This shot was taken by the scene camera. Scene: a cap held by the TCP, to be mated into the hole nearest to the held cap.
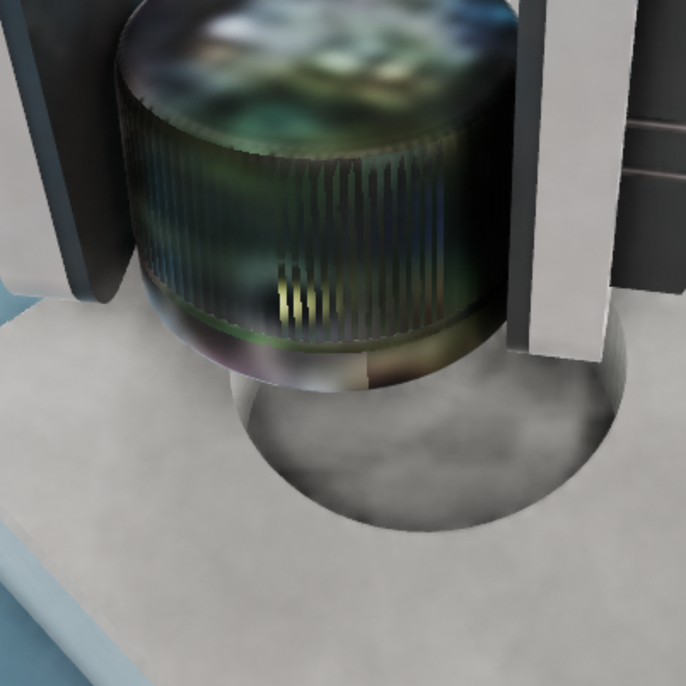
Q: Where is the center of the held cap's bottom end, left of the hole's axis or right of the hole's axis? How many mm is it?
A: Left, 6.6 mm
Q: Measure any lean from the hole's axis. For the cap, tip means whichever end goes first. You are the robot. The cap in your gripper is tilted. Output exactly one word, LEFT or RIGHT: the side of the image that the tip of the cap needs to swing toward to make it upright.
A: RIGHT
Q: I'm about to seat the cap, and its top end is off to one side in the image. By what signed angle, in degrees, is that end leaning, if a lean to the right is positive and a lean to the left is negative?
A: 3°
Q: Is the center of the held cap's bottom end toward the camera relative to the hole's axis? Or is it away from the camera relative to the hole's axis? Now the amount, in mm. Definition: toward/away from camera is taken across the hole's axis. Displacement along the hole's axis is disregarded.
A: Away, 1.8 mm
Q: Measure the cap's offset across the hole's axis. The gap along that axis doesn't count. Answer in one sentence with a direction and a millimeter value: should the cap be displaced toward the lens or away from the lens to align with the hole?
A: It should be displaced 1.8 mm toward the lens.
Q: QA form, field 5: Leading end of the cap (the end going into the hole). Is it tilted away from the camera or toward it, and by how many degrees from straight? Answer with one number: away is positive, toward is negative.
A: -12°
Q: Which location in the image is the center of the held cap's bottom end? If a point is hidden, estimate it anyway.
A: (335, 264)
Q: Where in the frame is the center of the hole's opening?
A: (426, 355)
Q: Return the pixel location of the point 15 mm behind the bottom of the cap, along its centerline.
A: (328, 96)
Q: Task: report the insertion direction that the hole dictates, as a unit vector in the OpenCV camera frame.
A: [0.00, 0.58, 0.81]
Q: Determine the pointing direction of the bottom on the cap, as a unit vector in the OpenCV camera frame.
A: [-0.02, 0.74, 0.68]
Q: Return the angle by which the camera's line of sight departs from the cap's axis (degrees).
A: 52 degrees
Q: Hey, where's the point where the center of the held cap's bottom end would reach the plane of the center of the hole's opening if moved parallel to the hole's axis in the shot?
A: (343, 343)
